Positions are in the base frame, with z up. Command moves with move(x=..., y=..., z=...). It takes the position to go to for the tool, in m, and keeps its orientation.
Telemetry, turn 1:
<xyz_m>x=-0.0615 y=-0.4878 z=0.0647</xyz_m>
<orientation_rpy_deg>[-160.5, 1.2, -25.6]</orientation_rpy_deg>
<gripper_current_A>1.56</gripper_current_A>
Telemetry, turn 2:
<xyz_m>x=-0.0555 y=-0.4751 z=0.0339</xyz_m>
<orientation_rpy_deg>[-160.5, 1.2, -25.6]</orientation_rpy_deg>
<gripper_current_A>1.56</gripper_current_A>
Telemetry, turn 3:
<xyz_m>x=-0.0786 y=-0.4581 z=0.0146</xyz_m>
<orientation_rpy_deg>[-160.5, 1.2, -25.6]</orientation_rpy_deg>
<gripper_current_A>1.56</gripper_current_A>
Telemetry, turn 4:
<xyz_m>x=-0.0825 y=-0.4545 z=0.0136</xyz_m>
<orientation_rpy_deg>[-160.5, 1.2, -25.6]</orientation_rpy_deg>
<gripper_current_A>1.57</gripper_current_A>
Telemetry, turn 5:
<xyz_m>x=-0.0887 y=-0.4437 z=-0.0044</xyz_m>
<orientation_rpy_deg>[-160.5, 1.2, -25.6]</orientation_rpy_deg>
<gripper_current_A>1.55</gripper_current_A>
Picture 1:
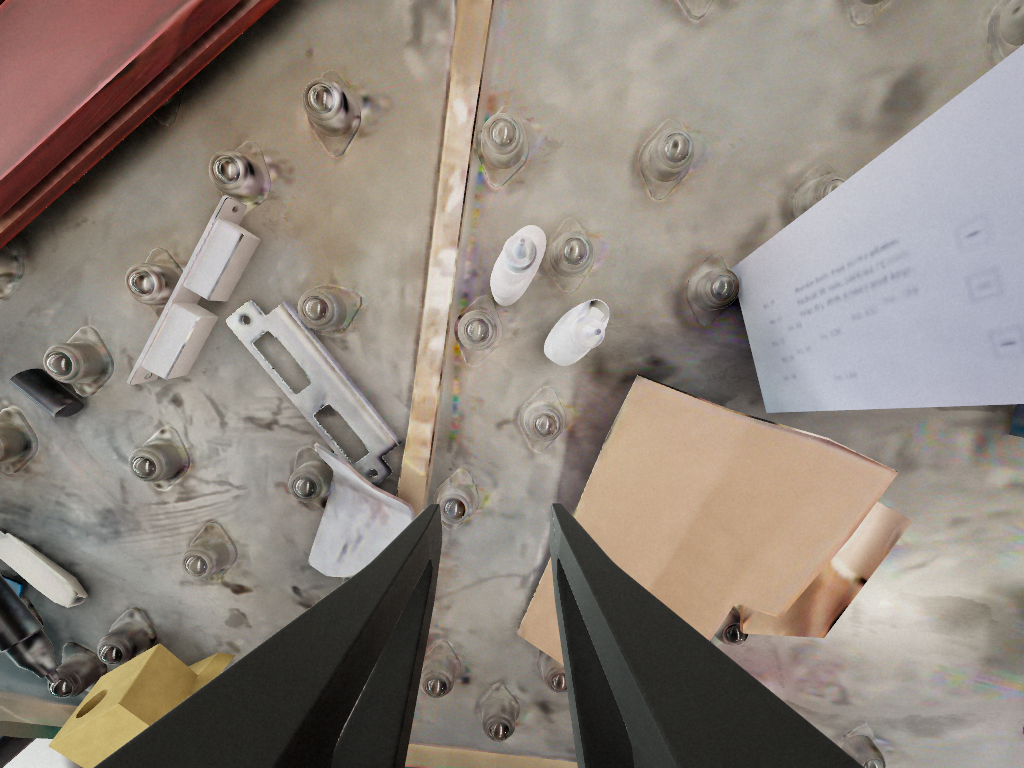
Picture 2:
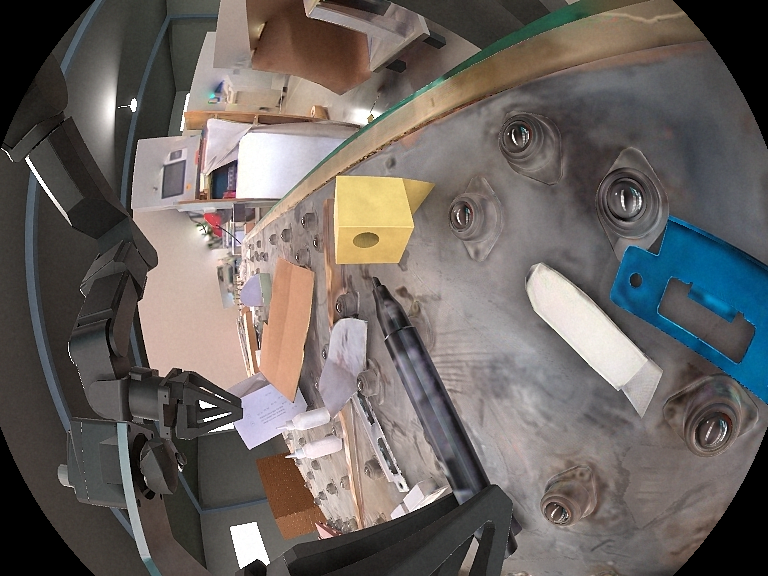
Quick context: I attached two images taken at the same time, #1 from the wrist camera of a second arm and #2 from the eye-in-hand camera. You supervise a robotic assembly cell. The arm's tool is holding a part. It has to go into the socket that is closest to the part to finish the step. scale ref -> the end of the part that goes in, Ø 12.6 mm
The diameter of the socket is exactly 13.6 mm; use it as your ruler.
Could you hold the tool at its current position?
move(x=-0.0887, y=-0.4437, z=-0.0044)

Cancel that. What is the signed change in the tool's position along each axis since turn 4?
x=-0.0062 y=0.0108 z=-0.0180
